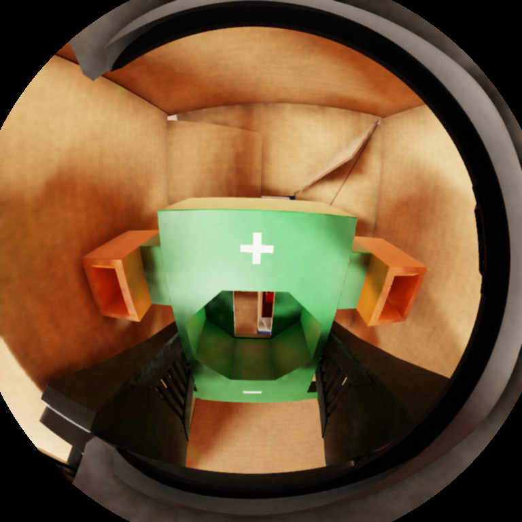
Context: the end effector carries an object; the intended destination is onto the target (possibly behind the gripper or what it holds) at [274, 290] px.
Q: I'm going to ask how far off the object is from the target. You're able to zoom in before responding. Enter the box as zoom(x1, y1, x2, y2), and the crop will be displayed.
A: zoom(150, 120, 450, 420)
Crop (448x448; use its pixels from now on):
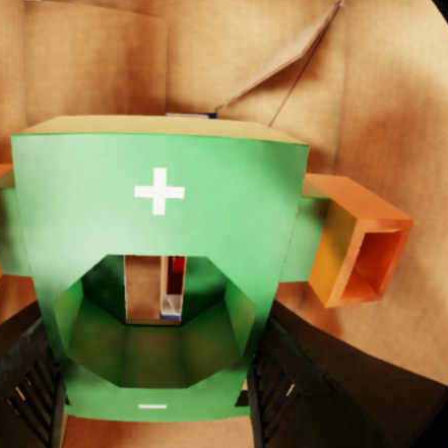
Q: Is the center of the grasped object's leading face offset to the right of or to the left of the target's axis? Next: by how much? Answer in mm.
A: 12 mm left
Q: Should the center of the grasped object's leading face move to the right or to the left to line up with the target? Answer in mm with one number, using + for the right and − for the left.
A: 12
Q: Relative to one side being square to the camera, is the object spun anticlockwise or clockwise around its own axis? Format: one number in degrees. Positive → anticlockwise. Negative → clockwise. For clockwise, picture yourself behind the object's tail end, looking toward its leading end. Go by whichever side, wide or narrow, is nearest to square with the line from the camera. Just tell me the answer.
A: -1
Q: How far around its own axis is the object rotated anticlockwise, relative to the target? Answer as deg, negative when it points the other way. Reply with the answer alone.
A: -1
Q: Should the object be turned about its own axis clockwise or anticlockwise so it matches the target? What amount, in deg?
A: 1° anticlockwise
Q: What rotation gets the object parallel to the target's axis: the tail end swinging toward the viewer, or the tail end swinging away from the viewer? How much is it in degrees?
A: 1° toward
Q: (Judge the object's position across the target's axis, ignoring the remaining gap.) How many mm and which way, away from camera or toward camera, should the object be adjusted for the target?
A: 5 mm away from the camera.
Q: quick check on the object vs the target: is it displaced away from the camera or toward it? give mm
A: toward the camera, 5 mm
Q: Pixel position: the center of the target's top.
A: [186, 254]
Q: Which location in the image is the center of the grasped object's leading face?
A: [154, 267]
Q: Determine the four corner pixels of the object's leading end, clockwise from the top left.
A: [59, 116], [259, 122], [217, 357], [87, 355]
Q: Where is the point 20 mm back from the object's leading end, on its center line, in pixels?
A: [154, 306]
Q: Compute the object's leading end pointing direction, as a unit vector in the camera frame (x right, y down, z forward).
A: [-0.03, -0.40, 0.92]
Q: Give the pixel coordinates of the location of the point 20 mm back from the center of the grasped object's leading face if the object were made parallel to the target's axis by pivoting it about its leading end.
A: [153, 305]
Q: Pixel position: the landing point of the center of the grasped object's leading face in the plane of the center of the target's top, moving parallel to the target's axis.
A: [155, 246]
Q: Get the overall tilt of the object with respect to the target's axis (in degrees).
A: 1
